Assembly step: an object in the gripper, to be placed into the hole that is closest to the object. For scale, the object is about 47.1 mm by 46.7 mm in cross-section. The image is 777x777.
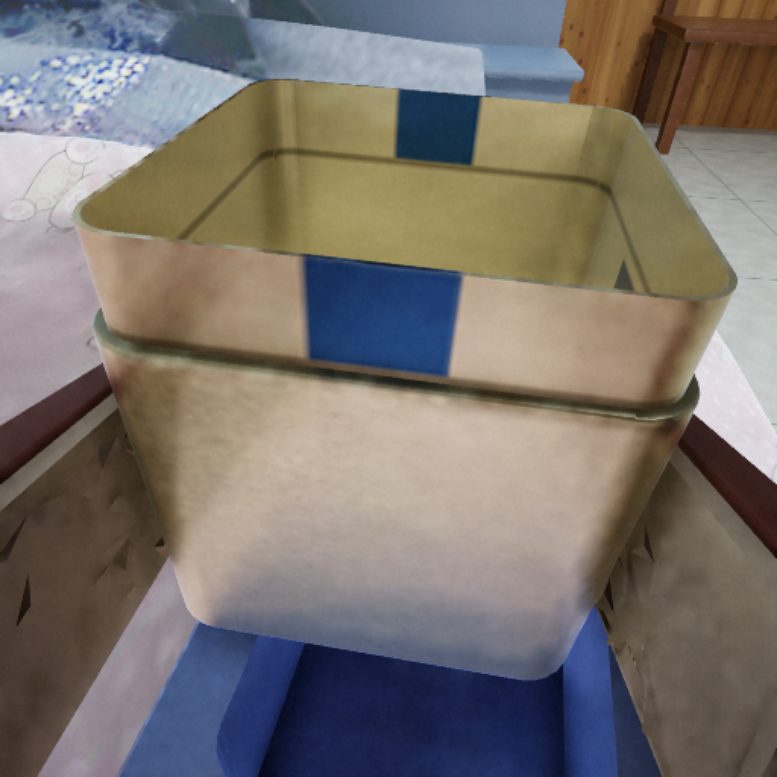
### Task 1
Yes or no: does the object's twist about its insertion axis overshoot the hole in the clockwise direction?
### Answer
No
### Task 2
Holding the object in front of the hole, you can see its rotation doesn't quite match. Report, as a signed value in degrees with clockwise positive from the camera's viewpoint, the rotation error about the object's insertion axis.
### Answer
-4 degrees
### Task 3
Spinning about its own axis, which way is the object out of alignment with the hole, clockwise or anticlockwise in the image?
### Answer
It's out anticlockwise.
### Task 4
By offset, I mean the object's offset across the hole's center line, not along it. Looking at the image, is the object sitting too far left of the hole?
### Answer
Yes
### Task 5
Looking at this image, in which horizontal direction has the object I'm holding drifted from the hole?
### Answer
To the left.
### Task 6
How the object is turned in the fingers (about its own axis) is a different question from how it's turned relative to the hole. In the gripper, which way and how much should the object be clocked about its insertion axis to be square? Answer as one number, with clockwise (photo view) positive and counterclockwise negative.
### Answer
-5°
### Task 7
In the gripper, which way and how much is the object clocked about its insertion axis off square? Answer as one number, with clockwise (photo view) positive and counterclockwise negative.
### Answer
5°
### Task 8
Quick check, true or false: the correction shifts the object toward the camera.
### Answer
True
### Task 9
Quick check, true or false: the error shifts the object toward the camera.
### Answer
False
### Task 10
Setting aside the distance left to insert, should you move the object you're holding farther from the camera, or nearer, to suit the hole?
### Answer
Nearer
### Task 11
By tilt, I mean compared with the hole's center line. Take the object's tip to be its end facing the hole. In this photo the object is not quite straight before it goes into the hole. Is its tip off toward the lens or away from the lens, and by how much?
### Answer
Away from the lens, 2°
